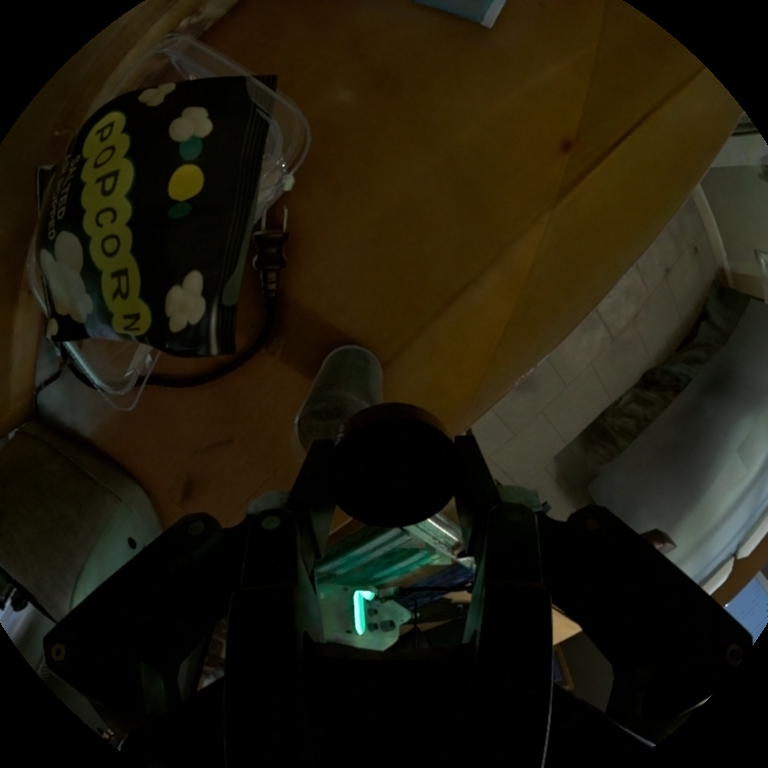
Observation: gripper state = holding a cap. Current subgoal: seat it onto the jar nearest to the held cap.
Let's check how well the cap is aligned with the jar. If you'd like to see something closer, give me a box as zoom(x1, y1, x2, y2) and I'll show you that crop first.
zoom(240, 260, 570, 590)
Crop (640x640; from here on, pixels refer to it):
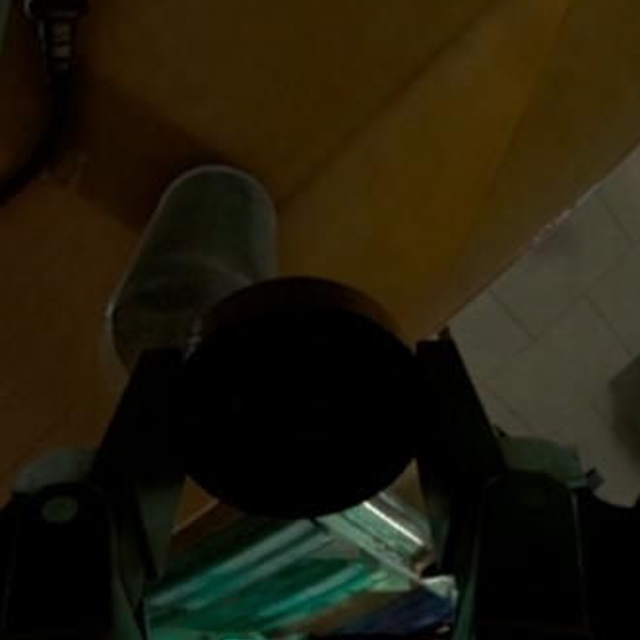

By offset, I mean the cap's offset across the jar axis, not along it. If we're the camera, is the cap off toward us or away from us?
toward us

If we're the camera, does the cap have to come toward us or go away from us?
away from us

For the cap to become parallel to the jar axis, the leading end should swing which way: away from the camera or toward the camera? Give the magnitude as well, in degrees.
4° toward

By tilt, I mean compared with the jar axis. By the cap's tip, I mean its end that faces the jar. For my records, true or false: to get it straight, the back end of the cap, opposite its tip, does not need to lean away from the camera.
False
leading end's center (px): [295, 387]
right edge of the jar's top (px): [266, 351]
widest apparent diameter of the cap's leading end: 240 px
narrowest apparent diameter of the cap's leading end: 202 px
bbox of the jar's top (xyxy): [112, 273, 266, 404]
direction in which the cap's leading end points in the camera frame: [-0.04, -0.31, 0.95]
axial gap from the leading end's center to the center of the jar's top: 0.0291 m
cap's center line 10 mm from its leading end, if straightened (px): [297, 421]
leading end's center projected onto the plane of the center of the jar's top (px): [291, 310]
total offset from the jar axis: 0.0256 m
